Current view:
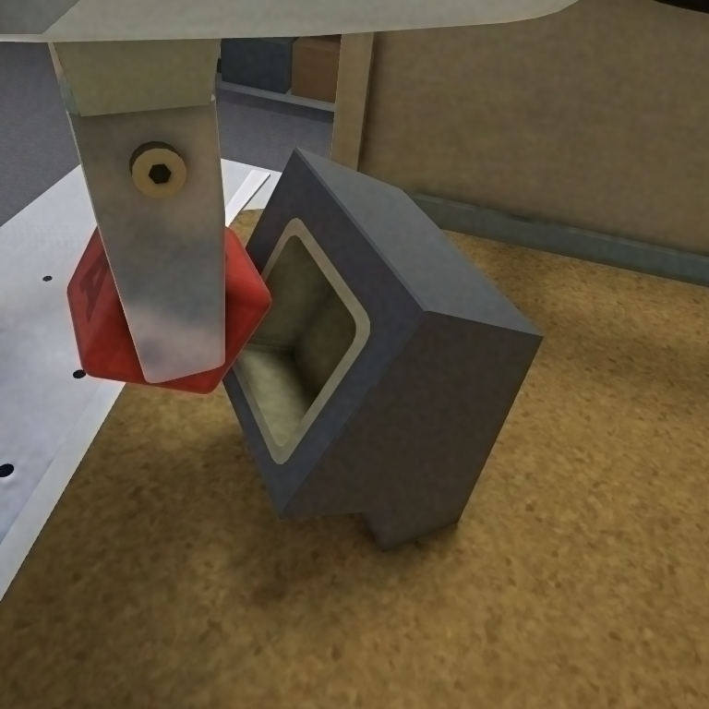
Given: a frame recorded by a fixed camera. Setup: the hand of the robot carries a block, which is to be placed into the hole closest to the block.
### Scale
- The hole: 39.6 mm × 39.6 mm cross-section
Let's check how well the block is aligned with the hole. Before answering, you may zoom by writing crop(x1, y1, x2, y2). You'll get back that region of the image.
crop(50, 80, 490, 520)
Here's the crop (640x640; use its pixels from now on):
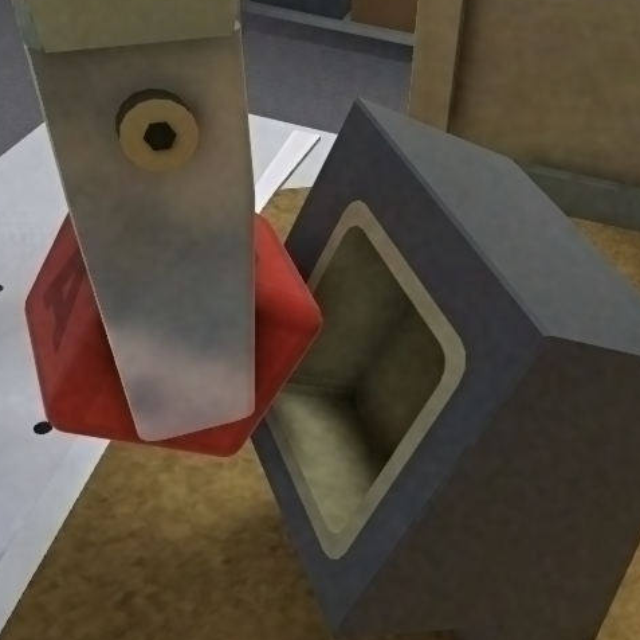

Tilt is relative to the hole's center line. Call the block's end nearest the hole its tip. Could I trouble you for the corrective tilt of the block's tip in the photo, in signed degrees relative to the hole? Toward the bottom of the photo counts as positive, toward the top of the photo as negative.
-5°

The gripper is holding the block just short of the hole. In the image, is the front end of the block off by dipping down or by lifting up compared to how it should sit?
down

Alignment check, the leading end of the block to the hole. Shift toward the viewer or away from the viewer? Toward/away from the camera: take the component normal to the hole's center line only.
toward

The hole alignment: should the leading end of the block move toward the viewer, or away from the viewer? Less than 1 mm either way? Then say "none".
toward

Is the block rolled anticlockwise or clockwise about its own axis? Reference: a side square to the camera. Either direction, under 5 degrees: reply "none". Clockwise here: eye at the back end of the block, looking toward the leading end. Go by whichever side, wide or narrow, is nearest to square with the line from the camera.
clockwise

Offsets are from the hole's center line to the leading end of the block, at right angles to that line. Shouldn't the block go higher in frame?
No

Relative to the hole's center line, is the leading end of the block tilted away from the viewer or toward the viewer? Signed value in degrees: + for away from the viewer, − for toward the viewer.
3

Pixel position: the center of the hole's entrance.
[344, 376]

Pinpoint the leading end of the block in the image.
[256, 337]

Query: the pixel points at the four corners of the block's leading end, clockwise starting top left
[272, 218], [332, 322], [238, 462], [194, 349]

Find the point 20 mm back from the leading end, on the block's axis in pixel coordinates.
[154, 309]

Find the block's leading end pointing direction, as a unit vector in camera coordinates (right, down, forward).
[0.71, 0.19, 0.68]

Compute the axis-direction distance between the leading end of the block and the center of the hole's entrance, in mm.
6

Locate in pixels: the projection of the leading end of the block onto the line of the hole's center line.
[312, 371]

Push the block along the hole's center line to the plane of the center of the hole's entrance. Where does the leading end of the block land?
[286, 342]
